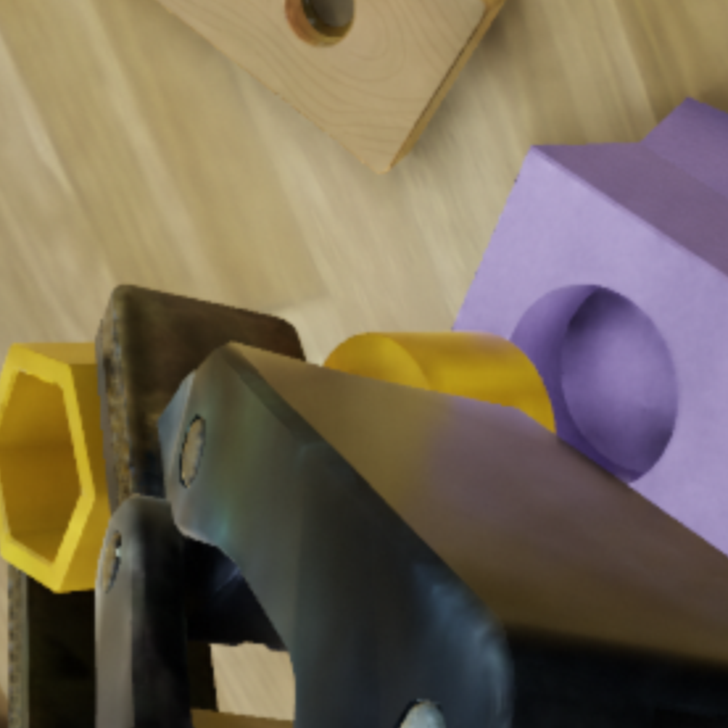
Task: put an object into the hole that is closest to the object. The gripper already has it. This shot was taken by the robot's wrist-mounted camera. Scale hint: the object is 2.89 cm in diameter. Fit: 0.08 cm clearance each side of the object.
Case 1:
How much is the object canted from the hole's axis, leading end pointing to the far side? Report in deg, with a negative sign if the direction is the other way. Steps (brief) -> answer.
If it were straight, the object would be seen about 40° from end-on
It's seen about 48° from end-on
Its back end leans 48 - 40 = 8° to the far side, so its leading end points to the near side
Answer: -8
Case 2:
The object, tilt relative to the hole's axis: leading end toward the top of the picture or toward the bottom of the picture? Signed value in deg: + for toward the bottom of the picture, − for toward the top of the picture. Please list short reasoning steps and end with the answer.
Leading end at [483, 436]
50 mm back along its center line: [161, 458]
If it were straight, that would be at [206, 504]
The difference has a component of 55.8 px toward the top of the picture
At about 8.8 px/mm, that's 55.8 / 8.8 = 6.3 mm
Its back end leans asin(6.3 / 50) = 7° that way, so its leading end points toward the bottom of the picture
Answer: 7
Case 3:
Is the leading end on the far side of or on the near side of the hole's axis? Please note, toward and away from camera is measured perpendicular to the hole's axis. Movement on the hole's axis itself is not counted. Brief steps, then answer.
Leading end at [483, 436], hole at [586, 387]
Gap along the axis ≈ 22.6 mm
Pushed straight in, it lands at [578, 412]
Its miss has a component of 13.6 px to the far side
Scale that way ≈ 5.6 px/mm
Offset = 13.6 / 5.6 = 2.4 mm
Answer: Far side
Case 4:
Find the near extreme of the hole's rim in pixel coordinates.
[674, 366]
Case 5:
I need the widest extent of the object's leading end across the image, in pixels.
211 px
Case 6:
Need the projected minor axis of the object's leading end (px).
141 px
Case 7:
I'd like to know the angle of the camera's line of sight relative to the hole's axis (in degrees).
35 deg
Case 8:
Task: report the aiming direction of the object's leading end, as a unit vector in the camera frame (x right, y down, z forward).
[0.79, -0.03, 0.62]
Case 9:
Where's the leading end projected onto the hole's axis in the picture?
[491, 409]
